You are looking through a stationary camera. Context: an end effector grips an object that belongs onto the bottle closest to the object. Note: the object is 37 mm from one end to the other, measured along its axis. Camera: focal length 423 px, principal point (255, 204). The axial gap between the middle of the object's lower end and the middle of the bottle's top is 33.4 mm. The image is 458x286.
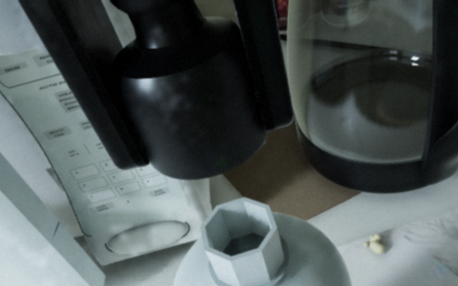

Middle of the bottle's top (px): (237, 227)
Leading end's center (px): (209, 140)
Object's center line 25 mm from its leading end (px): (169, 30)
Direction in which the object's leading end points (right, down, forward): [0.22, 0.70, 0.68]
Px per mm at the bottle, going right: 3.5
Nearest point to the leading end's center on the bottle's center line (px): (206, 137)
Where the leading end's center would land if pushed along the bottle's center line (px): (240, 230)
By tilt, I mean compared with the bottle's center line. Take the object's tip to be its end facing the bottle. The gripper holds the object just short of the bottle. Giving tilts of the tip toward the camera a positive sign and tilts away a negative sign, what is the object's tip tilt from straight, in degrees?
+5°
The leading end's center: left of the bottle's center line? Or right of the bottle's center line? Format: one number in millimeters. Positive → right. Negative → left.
0.4
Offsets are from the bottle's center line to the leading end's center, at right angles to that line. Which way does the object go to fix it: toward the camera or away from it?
Away from the camera, 1.5 mm.
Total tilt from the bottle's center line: 6°
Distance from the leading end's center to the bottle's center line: 1.6 mm
